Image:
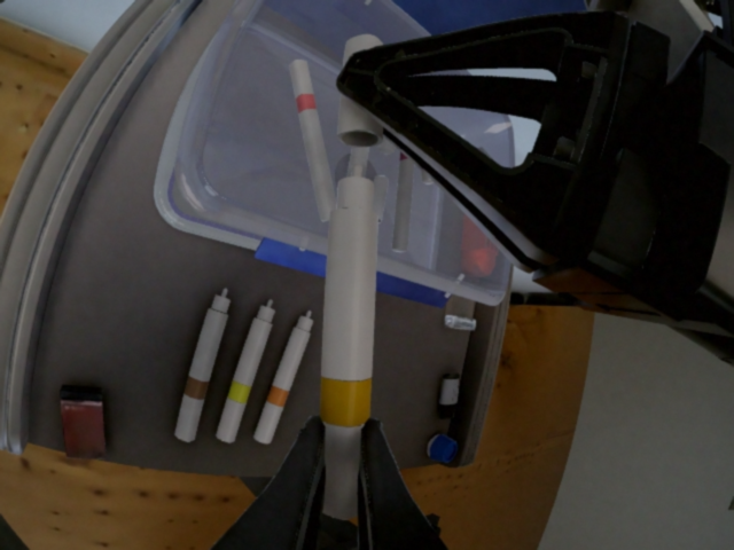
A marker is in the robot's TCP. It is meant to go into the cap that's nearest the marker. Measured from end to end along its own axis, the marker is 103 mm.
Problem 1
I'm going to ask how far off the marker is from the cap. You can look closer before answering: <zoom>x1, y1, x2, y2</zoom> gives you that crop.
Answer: <zoom>310, 80, 530, 300</zoom>
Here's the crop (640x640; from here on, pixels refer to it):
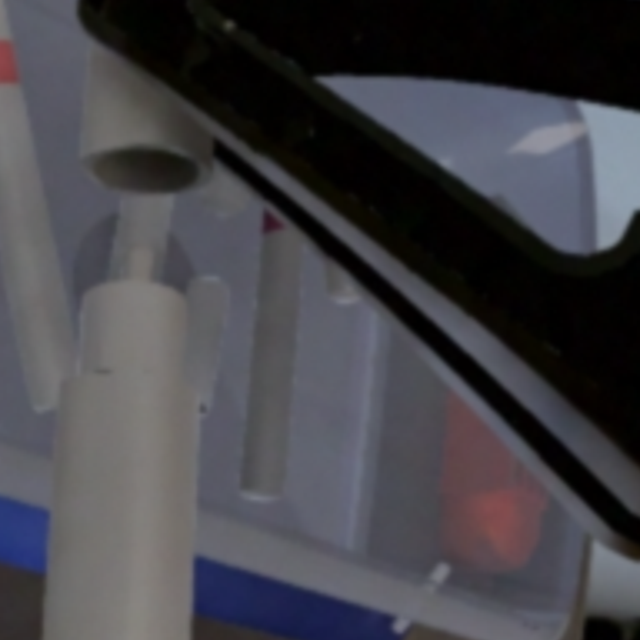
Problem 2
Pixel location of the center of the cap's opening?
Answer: (146, 171)
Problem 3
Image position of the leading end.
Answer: (138, 243)
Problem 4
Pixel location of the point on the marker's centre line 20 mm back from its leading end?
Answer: (127, 434)
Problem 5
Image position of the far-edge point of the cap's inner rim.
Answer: (145, 192)
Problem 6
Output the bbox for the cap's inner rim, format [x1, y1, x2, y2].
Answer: [92, 148, 199, 191]
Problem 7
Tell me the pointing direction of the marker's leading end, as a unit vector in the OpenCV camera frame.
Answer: [0.04, -0.99, 0.12]
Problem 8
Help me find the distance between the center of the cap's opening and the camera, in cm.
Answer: 10.8 cm
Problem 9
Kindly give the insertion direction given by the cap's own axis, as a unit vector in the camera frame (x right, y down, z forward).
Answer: [0.04, -1.00, 0.04]
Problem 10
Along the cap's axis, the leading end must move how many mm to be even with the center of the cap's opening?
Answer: 8.0 mm
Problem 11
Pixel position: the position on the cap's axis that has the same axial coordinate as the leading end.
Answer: (142, 242)
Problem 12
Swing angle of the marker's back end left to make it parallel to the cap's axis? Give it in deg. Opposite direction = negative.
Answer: 0
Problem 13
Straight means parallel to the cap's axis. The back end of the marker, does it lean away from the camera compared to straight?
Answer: No
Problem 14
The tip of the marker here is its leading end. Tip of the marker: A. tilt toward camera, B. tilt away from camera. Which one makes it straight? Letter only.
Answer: A
